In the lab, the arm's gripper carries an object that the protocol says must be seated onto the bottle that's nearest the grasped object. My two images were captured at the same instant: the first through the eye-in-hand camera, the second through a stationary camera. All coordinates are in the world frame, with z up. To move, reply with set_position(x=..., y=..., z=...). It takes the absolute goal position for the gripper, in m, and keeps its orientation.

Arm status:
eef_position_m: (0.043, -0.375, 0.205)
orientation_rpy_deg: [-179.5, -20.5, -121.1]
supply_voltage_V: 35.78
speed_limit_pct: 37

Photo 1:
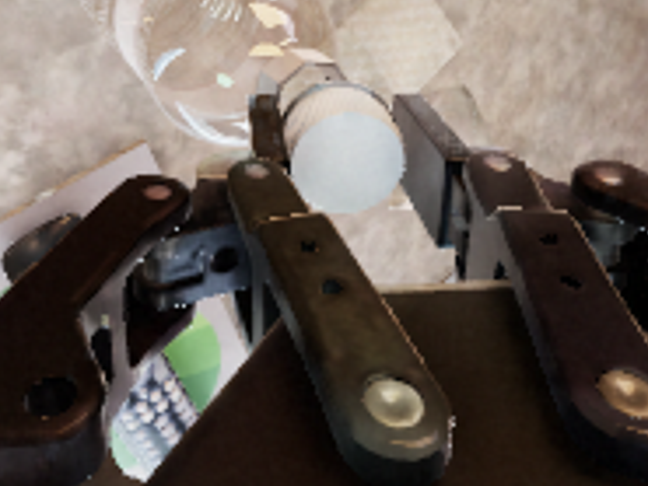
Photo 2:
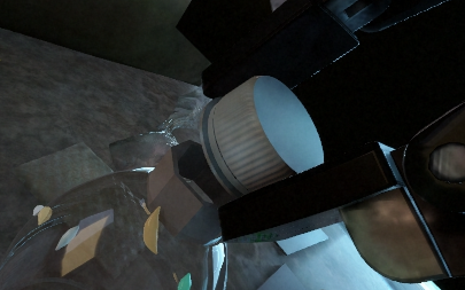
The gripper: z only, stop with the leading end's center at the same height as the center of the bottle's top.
set_position(x=0.043, y=-0.375, z=0.197)
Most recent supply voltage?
35.78 V
